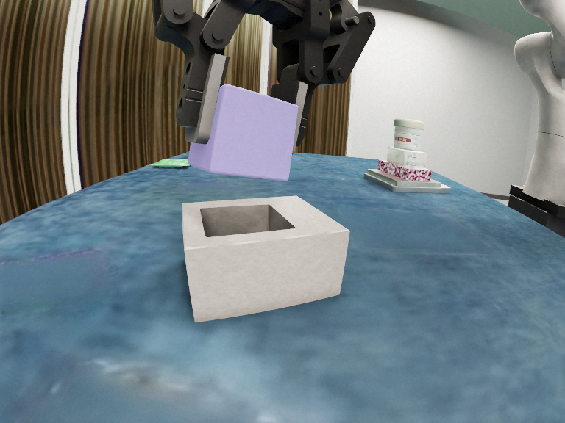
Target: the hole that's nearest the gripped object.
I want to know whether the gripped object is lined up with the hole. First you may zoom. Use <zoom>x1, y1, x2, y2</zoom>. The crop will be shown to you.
<zoom>120, 90, 340, 310</zoom>
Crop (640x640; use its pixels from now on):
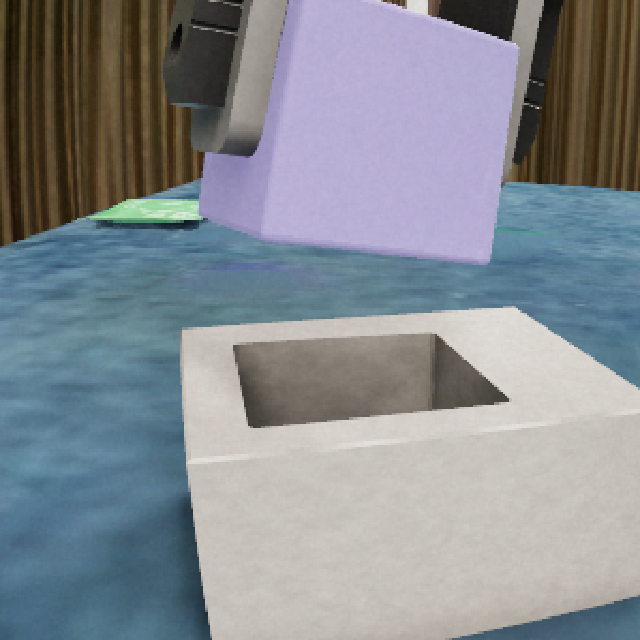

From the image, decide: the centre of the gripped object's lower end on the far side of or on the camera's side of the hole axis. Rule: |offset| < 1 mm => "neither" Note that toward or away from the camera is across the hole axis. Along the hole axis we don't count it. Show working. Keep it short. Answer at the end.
Leading end at [332, 239], hole at [356, 370]
Gap along the axis ≈ 25.7 mm
Pushed straight in, it lands at [334, 387]
Its miss has a component of 16.3 px towards the camera
Scale that way ≈ 2.0 px/mm
Offset = 16.3 / 2.0 = 8.2 mm
Answer: Camera's side

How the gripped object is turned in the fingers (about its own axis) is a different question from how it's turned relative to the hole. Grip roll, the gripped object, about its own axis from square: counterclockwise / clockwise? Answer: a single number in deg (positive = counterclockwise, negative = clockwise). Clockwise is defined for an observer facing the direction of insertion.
1

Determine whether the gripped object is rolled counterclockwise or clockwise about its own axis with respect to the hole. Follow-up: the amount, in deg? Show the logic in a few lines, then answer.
Across its leading end, its midline runs from [221, 227] to [430, 250]
Matched to the hole, that would run from [216, 224] to [441, 254]
So it's rolled about 14° counterclockwise
Answer: Counterclockwise, 14°

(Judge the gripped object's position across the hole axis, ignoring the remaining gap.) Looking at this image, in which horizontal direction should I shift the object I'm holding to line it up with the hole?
To the right.

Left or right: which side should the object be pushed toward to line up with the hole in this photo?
right

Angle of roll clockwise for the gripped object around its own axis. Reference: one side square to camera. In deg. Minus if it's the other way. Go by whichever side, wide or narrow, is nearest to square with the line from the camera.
-26

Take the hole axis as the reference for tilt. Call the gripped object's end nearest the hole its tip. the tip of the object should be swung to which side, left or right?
right

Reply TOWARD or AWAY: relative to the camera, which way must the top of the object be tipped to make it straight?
TOWARD
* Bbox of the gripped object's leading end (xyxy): [192, 216, 491, 267]
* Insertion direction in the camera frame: [-0.04, 0.95, 0.32]
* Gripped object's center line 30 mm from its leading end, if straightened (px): [336, 52]
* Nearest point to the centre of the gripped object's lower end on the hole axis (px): [356, 230]
